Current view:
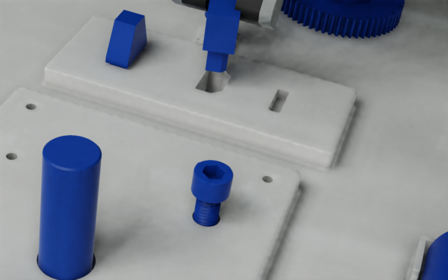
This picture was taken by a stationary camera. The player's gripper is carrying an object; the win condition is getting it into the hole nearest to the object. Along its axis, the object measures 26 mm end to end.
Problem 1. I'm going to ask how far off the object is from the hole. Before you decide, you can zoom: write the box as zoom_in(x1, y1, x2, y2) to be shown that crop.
zoom_in(120, 0, 280, 160)
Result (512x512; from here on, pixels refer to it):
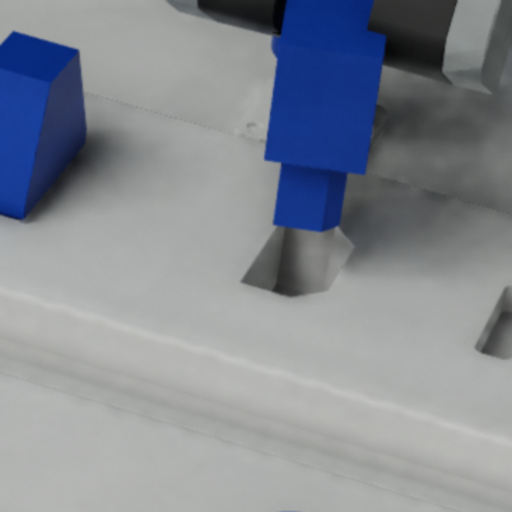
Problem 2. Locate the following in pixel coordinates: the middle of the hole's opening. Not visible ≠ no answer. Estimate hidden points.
(300, 254)
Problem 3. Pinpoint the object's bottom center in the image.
(310, 193)
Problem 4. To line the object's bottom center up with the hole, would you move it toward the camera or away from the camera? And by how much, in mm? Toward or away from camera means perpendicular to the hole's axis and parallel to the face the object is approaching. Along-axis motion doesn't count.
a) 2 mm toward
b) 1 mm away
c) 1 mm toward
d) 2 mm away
a
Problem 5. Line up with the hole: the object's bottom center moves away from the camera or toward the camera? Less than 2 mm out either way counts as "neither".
neither
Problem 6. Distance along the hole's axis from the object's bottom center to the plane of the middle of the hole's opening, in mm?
8 mm
